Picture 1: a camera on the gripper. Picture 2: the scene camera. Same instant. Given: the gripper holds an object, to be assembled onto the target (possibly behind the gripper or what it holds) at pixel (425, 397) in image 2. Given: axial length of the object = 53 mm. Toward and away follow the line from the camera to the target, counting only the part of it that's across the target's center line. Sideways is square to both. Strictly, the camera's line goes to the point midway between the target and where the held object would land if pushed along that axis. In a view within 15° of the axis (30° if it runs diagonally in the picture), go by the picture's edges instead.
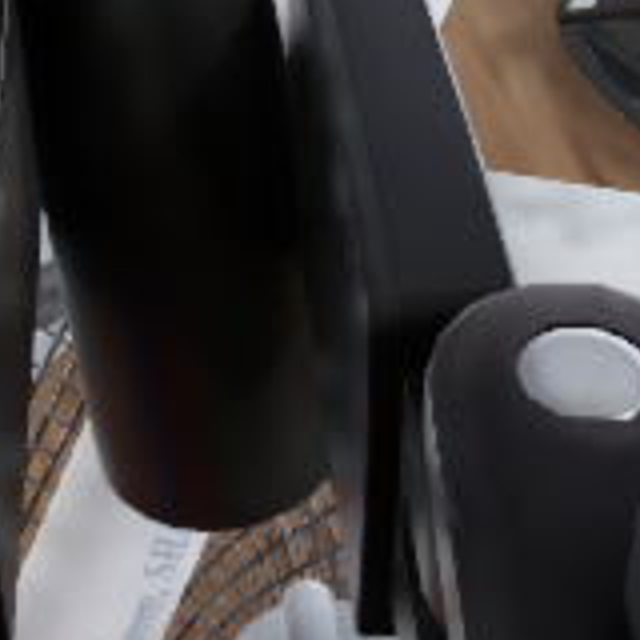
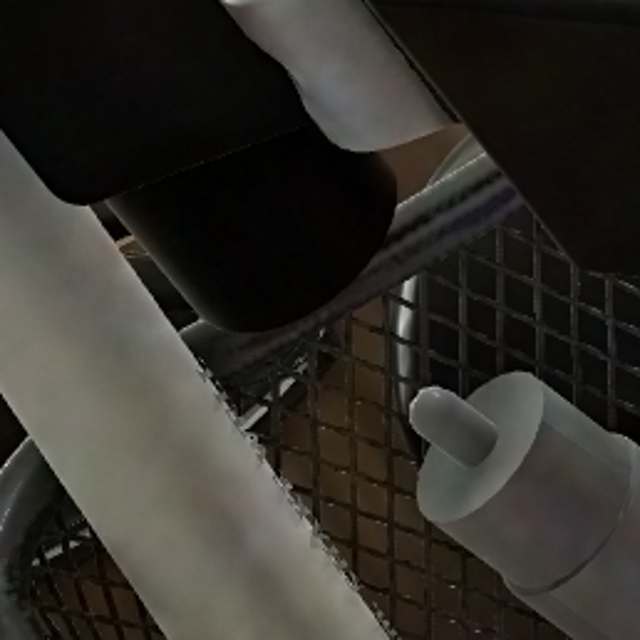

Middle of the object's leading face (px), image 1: (223, 429)
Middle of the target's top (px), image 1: (307, 593)
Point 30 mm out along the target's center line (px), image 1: (300, 354)
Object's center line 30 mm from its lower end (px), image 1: (160, 102)
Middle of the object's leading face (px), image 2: (294, 238)
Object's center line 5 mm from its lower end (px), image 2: (259, 197)
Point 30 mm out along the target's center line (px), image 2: (257, 128)
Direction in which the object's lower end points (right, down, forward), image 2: [0.47, 0.62, 0.63]
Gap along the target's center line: 23 mm
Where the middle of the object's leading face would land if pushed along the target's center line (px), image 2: (426, 447)
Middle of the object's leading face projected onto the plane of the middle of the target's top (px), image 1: (236, 609)

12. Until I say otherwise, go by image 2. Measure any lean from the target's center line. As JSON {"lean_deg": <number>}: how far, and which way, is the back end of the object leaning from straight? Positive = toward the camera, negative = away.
{"lean_deg": 2}

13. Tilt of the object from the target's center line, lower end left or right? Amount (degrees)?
Right, 7 degrees

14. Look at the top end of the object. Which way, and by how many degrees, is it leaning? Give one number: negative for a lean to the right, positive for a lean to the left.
+7°

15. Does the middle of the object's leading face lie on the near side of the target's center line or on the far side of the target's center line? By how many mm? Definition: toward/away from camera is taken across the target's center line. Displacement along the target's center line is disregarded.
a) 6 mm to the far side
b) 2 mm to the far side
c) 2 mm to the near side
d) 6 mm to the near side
d
